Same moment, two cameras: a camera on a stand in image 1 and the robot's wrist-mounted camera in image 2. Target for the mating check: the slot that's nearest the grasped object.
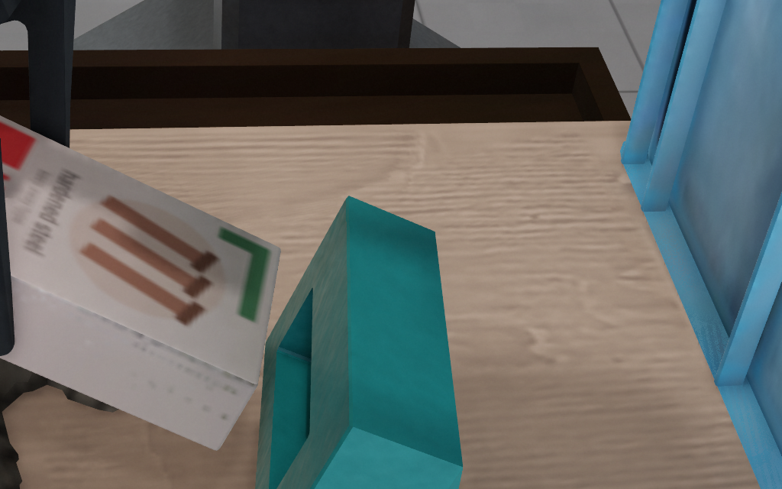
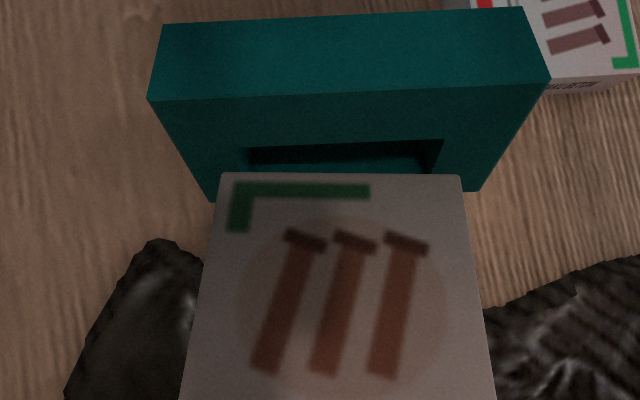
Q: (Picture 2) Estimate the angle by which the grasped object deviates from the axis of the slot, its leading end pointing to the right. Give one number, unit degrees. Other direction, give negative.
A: 3
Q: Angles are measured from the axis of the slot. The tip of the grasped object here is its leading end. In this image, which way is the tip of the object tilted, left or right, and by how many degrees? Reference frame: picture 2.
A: Right, 3 degrees
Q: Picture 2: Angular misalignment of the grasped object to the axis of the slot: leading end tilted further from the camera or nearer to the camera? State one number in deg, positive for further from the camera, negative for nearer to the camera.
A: 1
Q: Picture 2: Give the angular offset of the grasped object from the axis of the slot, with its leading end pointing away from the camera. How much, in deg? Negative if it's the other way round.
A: 1
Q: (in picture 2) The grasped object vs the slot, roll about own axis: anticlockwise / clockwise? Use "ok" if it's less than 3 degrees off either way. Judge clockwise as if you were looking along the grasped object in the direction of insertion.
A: ok
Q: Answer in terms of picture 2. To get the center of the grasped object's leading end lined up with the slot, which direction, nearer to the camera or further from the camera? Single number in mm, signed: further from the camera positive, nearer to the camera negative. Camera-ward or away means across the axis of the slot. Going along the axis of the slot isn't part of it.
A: 9
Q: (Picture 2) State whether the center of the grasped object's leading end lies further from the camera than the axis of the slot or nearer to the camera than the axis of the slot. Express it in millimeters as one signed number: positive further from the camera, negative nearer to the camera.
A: -9
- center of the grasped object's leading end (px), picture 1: [252, 344]
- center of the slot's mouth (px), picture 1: [291, 388]
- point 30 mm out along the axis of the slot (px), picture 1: [192, 351]
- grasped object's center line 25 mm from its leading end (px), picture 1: [168, 307]
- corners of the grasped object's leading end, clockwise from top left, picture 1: [282, 247], [259, 385], [218, 453], [246, 309]
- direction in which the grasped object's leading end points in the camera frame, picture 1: [0.88, 0.41, 0.22]
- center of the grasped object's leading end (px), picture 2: [338, 193]
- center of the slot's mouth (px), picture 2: [337, 165]
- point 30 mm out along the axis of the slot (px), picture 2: [342, 247]
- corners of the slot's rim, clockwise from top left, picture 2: [230, 148], [445, 138], [428, 180], [247, 188]
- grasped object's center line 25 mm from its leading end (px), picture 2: [337, 272]
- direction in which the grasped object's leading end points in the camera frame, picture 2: [0.03, -0.87, 0.48]
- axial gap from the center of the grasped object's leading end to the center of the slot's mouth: 16 mm
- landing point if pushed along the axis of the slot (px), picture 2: [335, 150]
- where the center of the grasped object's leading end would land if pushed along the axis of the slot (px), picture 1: [305, 364]
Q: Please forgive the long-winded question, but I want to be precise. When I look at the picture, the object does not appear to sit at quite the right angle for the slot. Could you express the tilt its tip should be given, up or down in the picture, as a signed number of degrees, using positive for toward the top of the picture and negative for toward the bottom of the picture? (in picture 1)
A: +3°
